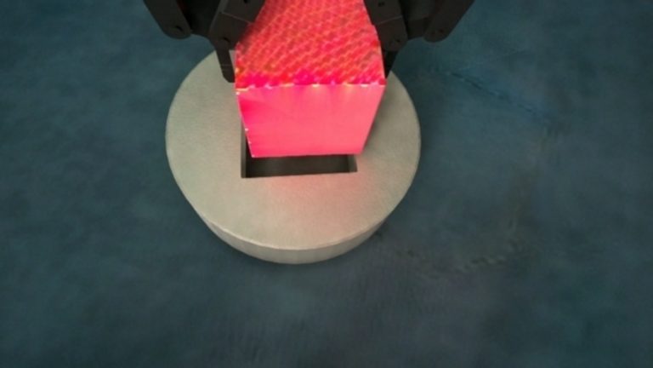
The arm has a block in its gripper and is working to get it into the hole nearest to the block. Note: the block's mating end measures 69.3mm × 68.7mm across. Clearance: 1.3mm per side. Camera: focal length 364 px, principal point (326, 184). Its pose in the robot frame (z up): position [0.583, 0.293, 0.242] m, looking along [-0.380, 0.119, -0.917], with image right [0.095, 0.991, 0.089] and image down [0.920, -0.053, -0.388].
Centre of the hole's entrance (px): (297, 124)
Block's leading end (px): (304, 108)
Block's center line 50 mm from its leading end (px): (308, 54)
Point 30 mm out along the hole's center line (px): (298, 95)
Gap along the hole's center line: 1.1 mm
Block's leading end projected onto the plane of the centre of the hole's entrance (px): (304, 109)
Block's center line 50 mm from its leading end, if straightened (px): (307, 52)

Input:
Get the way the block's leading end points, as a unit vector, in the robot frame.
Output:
[-0.03, 0.00, -1.00]

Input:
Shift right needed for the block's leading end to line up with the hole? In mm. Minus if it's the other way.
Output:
-4.2

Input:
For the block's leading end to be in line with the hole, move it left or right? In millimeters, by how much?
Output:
Left, 4.2 mm

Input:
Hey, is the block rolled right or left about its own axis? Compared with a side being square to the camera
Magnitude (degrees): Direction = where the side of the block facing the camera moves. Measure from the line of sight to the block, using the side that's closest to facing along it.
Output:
Right, 6.7 deg

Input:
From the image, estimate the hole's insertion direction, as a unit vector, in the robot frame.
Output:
[0.00, 0.00, -1.00]

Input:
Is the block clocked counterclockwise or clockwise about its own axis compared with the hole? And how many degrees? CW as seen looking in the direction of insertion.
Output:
Clockwise, 0.6 deg

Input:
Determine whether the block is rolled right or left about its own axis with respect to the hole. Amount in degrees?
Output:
Left, 0.6 deg

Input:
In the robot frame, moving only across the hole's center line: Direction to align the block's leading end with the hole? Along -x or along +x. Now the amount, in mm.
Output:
+x, 11.2 mm

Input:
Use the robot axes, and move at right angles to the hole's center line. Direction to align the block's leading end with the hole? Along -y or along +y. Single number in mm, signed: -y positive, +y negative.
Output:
5.4

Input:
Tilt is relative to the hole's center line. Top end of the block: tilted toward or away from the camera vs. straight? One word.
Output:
toward

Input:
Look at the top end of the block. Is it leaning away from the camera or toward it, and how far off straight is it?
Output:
Toward the camera, 1.6 degrees

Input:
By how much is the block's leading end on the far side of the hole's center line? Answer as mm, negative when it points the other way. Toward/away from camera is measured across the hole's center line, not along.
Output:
11.7

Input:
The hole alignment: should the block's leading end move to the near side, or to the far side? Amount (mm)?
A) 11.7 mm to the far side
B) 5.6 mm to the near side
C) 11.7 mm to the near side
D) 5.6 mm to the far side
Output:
C

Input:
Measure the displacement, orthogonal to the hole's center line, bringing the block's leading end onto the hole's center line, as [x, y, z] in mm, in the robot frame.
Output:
[11.2, -5.4, 0.0]
